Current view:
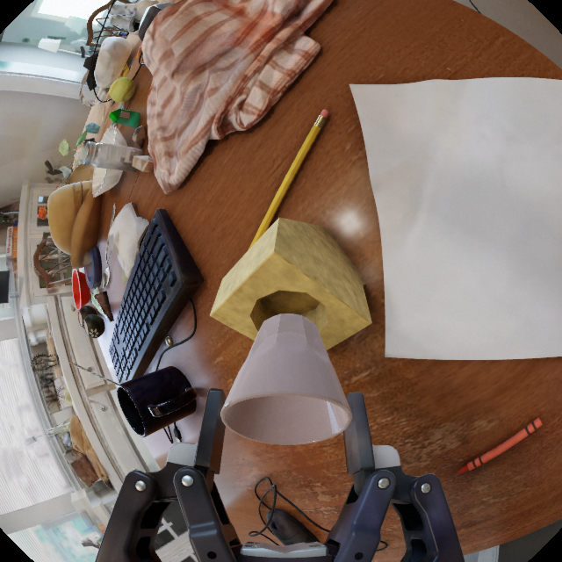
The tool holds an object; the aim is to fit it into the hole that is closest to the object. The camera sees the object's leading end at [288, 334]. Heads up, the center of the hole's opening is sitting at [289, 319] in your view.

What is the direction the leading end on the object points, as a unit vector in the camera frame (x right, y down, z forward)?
[0.04, -0.57, 0.82]

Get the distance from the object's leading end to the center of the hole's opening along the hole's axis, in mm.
10.4 mm

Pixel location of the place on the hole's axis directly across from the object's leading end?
[288, 332]

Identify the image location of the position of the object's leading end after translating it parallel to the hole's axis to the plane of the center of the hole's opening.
[289, 321]

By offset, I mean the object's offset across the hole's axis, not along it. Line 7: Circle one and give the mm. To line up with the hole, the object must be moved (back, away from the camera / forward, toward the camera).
Forward, toward the camera, 2.0 mm

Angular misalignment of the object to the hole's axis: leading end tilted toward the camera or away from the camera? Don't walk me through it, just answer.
away

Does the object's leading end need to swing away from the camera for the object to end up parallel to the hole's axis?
no
